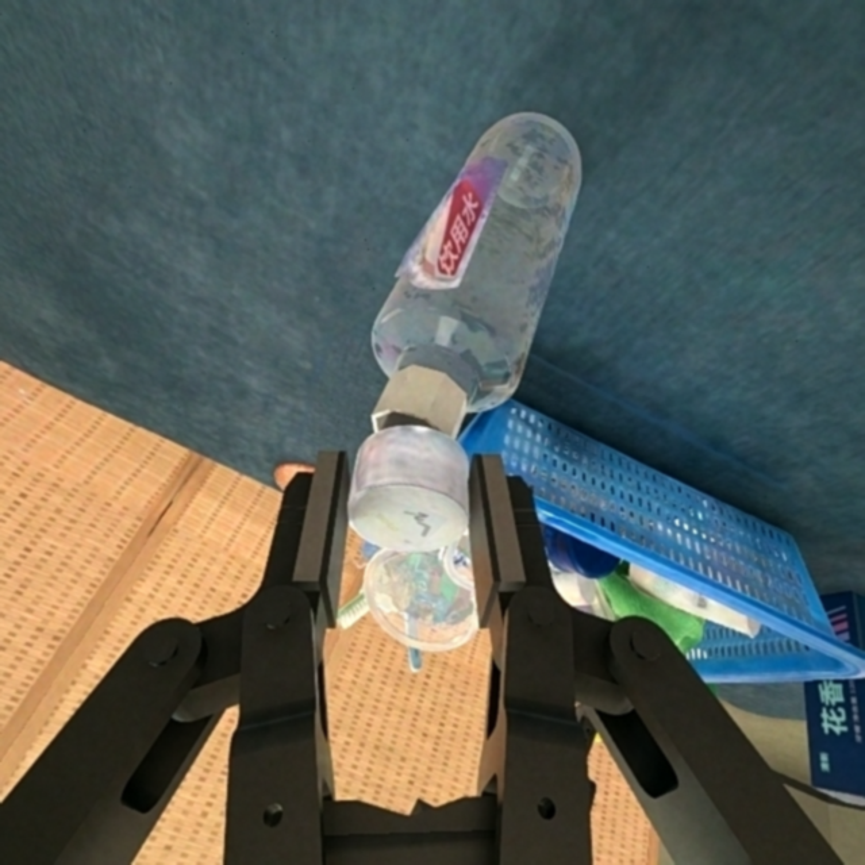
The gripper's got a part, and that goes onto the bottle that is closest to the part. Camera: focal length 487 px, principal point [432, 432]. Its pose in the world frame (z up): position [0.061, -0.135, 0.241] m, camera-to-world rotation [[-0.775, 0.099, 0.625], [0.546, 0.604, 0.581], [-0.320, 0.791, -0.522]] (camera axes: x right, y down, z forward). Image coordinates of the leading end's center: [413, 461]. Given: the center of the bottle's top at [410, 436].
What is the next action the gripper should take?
Swing the part's back end 13° left and 13° away from the camera, pivoting on its leading end. Shift the part 4 mm left and 4 mm away from the camera. Then push it straight on.
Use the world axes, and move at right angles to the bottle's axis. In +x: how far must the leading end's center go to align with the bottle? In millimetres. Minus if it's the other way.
+6
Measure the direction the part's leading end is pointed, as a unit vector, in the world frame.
[0.32, -0.02, -0.95]
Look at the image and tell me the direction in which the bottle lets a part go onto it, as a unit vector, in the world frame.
[0.00, 0.00, -1.00]
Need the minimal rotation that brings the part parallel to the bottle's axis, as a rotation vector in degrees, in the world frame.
[1, 18, 0]
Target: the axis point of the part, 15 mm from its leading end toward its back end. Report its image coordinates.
[409, 503]
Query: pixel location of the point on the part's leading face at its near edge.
[426, 424]
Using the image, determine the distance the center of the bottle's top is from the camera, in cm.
15.3 cm
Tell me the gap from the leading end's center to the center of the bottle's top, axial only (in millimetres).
10
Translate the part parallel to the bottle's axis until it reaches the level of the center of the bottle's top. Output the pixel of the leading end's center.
[424, 435]
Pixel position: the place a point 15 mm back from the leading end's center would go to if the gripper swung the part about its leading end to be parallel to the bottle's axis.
[395, 505]
